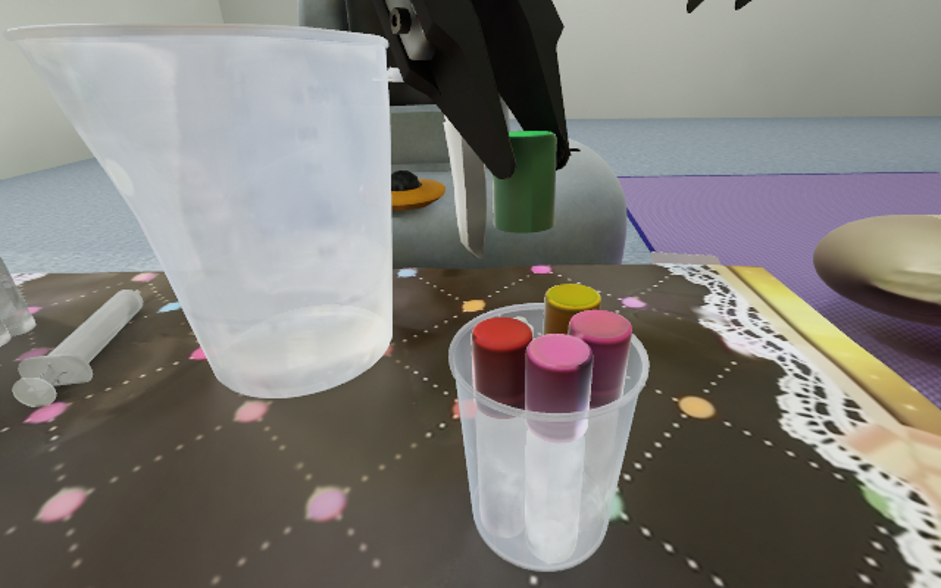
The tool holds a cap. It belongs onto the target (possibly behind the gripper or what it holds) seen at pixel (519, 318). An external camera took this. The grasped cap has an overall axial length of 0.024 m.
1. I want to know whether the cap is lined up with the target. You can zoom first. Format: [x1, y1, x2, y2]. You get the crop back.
[370, 100, 660, 390]
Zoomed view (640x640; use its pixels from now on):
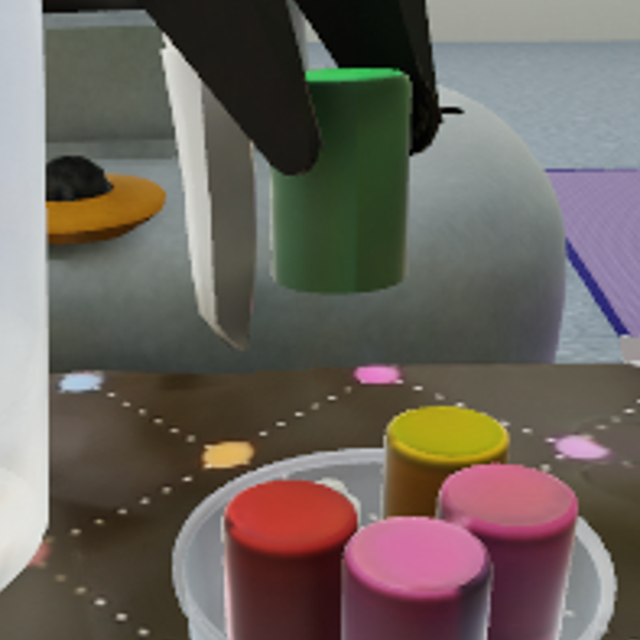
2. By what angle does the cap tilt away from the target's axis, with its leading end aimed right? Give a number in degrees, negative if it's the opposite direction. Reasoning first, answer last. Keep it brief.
Leading end at [339, 275]
20 mm back along its center line: [338, 106]
If it were straight, that would be at [341, 107]
The difference has a component of 3.1 px left
At about 8.78 px/mm, that's 3.1 / 8.78 = 0.4 mm
Its top leans asin(0.4 / 20) = 1° that way, so its leading end points right
=> 1
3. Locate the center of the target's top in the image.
[328, 483]
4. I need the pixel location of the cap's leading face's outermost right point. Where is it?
[406, 273]
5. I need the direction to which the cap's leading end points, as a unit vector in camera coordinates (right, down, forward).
[0.05, 0.91, 0.40]
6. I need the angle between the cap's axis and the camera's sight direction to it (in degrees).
74 degrees
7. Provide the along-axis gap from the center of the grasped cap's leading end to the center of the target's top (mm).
30.6 mm
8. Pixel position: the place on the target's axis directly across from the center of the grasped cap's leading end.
[331, 270]
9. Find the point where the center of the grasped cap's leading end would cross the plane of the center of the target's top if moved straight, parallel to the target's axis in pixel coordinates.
[335, 489]
